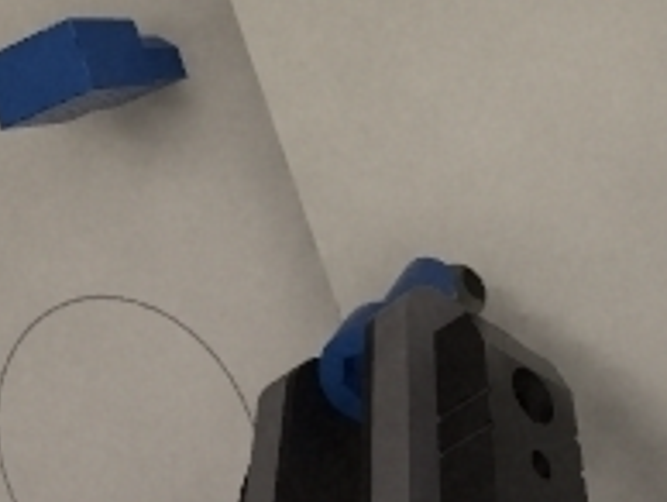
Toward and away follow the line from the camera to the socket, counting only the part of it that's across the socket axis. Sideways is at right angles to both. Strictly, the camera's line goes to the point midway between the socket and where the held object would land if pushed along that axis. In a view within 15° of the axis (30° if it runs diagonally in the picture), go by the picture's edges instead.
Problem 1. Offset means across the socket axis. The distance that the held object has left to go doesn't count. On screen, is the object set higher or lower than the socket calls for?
higher
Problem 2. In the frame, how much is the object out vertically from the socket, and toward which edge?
3.4 mm, toward the top edge
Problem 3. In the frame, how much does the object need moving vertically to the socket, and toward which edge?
3.4 mm, toward the bottom edge
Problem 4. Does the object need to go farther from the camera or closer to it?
Farther from the camera, by 3.6 mm.
